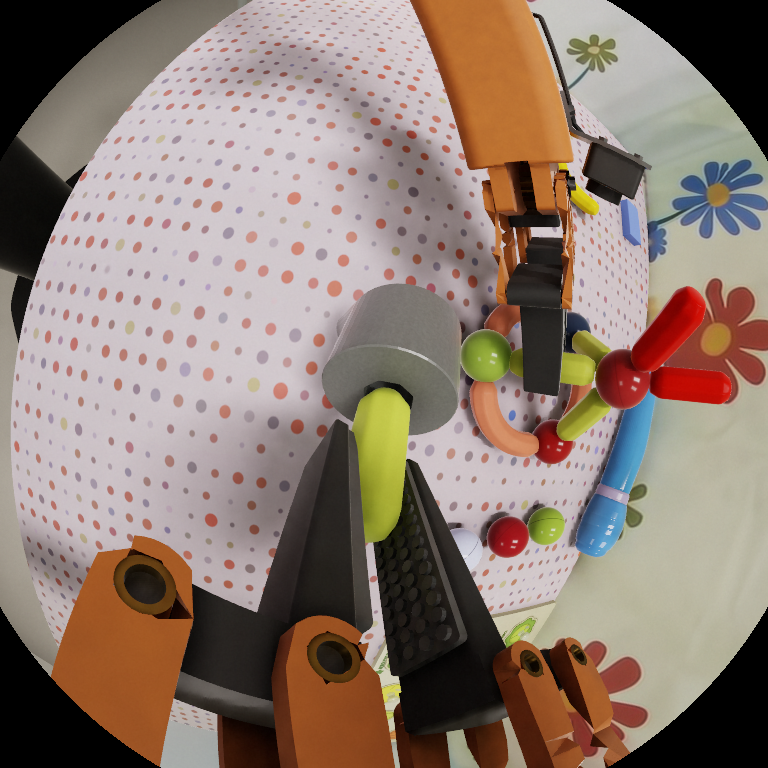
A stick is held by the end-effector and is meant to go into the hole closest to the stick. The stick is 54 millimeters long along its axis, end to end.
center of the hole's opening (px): (387, 398)
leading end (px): (386, 400)
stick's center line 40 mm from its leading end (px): (369, 491)
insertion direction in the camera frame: [0.20, -0.74, 0.64]
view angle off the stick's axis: 40°
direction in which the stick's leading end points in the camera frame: [0.12, -0.59, 0.80]
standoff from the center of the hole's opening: 2 mm
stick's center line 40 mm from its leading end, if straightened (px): (360, 502)
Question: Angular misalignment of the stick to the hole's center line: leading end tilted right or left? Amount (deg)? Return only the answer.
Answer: left, 2°
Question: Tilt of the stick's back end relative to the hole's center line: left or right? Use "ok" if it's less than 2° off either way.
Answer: right
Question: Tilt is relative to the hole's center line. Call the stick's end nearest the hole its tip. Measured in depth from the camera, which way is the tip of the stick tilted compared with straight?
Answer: Away from the camera
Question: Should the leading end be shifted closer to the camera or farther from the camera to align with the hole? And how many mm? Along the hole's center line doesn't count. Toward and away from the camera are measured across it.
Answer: farther, 2 mm
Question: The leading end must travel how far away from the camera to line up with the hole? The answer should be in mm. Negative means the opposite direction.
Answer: 2
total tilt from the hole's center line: 14°
